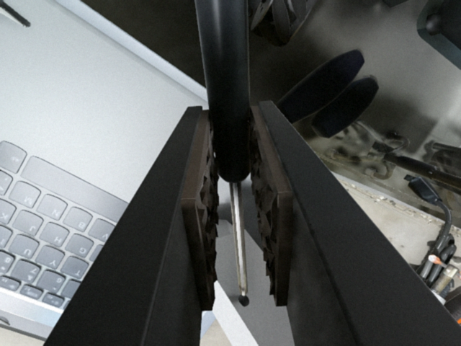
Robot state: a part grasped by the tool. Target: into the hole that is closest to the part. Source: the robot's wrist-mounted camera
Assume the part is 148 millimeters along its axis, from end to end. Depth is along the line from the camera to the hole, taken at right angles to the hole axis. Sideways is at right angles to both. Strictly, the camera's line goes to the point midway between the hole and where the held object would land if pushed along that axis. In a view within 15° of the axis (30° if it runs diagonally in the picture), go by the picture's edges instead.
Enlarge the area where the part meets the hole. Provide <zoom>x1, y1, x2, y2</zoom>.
<zoom>210, 230, 310, 330</zoom>
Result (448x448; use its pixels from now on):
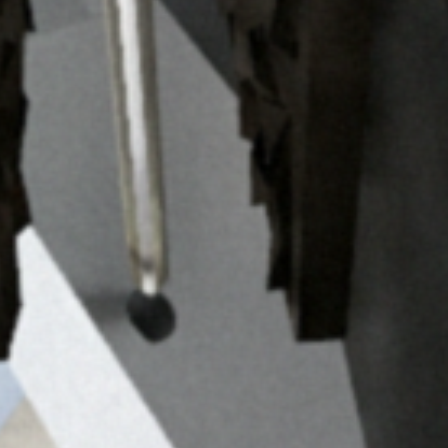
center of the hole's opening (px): (151,315)
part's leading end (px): (151,297)
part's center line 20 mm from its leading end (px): (143,188)
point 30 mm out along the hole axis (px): (284,150)
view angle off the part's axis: 30 degrees
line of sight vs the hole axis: 39 degrees

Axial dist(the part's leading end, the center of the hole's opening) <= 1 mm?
yes
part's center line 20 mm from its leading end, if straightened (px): (235,192)
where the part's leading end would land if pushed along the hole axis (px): (151,298)

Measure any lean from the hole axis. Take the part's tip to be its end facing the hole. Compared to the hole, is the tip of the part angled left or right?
Right.

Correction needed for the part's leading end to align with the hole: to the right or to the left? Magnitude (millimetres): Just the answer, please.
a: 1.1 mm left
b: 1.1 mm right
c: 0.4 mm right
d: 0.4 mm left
b

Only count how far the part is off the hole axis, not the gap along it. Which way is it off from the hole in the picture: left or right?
Left

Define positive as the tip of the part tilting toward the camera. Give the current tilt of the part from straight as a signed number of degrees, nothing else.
-18

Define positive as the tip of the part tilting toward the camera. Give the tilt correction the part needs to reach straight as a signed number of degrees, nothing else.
18

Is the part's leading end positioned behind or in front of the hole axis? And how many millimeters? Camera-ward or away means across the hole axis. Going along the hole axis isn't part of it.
1.6 mm behind

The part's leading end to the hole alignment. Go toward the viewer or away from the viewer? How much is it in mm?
1.6 mm toward
